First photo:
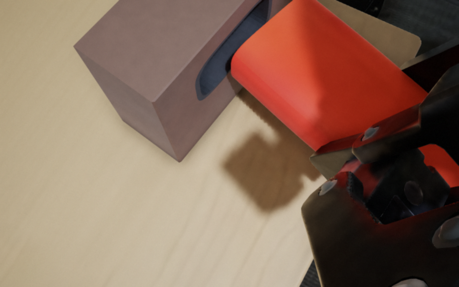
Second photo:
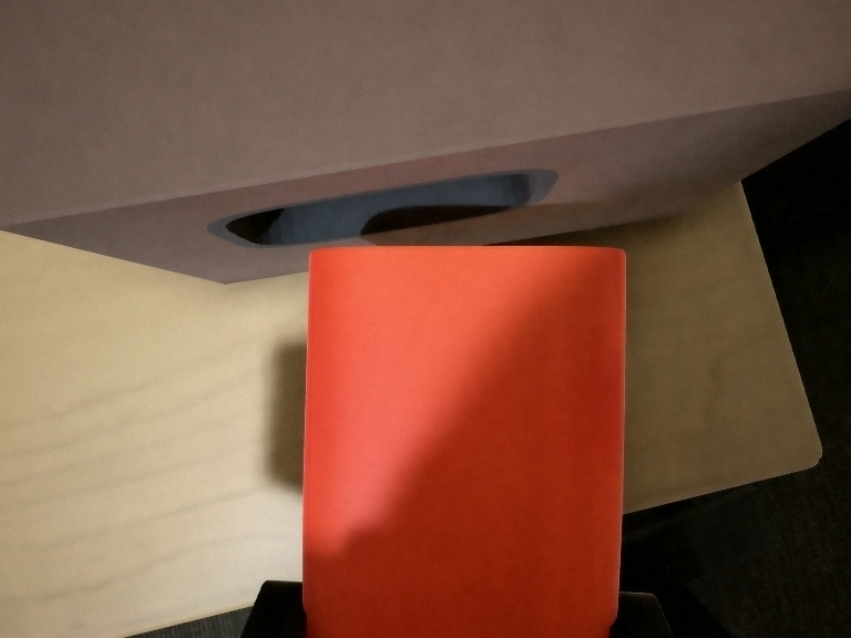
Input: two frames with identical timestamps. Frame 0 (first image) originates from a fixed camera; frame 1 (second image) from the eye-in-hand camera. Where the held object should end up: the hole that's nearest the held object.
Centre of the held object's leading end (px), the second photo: (463, 255)
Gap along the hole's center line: 8 mm
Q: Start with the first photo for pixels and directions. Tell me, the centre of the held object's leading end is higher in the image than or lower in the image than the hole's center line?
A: Higher
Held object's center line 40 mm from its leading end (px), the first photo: (350, 103)
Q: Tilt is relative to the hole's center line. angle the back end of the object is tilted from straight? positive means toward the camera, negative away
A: +4°
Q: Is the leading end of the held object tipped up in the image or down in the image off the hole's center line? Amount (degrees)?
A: Up, 8°
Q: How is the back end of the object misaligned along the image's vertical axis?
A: Tilted down
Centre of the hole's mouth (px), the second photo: (385, 214)
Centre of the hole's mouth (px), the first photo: (235, 47)
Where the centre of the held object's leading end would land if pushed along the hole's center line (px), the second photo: (455, 197)
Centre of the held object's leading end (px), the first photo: (268, 34)
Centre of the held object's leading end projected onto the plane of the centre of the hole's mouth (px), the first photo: (251, 23)
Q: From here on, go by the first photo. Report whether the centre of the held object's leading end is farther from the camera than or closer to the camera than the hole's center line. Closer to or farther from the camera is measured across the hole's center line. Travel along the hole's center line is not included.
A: Farther
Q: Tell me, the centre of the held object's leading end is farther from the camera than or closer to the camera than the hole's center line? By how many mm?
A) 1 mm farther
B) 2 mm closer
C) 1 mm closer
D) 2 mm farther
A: D
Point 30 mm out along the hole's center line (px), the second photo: (415, 422)
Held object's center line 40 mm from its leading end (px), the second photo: (459, 552)
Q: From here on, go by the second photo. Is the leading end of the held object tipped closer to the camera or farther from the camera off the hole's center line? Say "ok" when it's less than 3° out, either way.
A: ok
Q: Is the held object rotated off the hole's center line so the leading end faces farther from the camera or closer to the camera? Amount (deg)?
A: Closer, 1°
